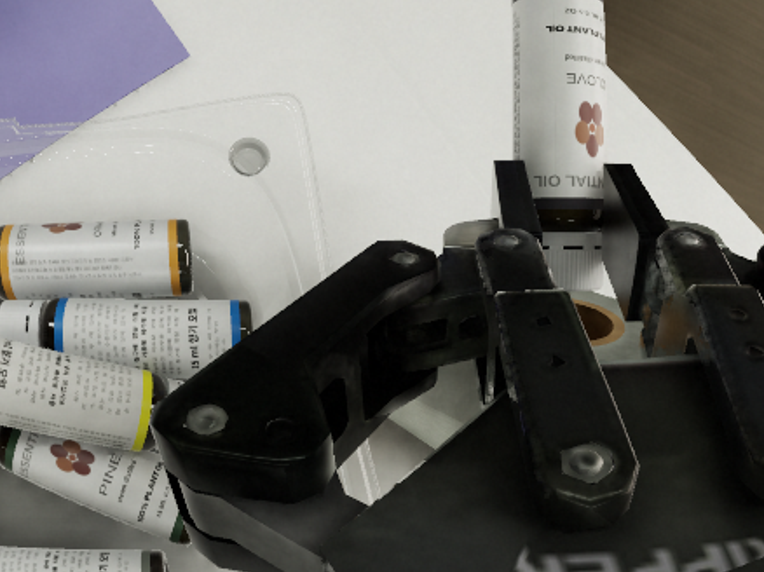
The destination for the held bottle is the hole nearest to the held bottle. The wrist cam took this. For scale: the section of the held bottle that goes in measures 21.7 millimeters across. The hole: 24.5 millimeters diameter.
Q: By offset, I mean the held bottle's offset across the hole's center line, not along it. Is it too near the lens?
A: Yes
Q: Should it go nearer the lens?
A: No
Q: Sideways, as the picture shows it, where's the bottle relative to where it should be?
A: Too far left
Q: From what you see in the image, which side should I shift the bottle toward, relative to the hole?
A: The right
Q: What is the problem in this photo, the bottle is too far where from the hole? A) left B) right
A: A
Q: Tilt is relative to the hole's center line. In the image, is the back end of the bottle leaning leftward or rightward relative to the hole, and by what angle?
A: Leftward, 8°
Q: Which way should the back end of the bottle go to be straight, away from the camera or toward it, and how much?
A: Toward the camera, 18 degrees.
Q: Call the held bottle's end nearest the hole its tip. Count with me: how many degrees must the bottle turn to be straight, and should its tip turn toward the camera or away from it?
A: 18 degrees, away from the camera.
